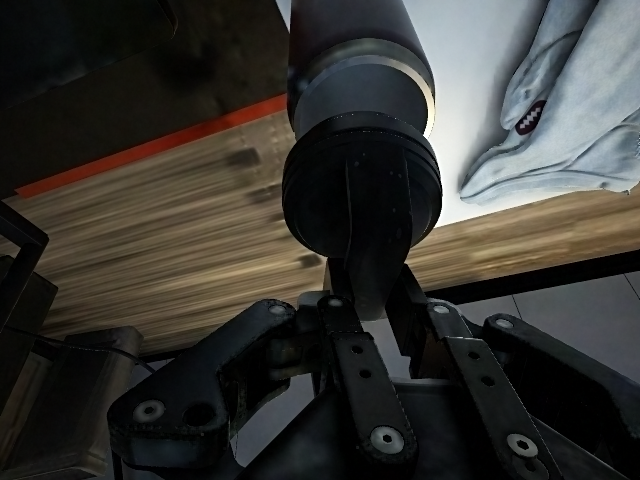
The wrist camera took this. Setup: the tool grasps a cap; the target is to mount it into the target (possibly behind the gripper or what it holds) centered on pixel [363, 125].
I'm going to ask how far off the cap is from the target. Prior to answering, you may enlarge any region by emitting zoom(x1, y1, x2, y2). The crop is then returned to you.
zoom(180, 0, 570, 390)
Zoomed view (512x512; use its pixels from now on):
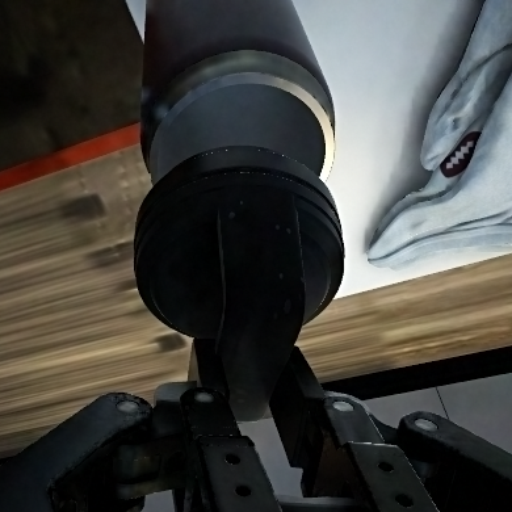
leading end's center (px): [234, 222]
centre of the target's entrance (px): [241, 165]
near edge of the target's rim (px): [229, 84]
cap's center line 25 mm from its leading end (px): [237, 267]
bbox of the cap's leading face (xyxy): [146, 145, 323, 282]
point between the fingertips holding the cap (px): [240, 368]
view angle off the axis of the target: 35 degrees
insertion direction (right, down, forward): [-0.03, -0.76, 0.65]
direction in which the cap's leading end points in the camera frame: [0.01, -0.77, 0.64]
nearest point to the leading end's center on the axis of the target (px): [248, 207]
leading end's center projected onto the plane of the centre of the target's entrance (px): [228, 180]
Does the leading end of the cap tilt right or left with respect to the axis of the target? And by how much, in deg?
right, 2 degrees
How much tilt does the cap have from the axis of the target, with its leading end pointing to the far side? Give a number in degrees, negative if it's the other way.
-1
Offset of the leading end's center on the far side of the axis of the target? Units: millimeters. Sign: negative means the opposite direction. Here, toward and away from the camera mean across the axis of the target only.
6.4
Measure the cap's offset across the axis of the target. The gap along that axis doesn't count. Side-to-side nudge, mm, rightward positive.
6.2 mm
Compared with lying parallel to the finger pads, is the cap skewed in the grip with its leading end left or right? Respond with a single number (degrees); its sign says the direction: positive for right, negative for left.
0
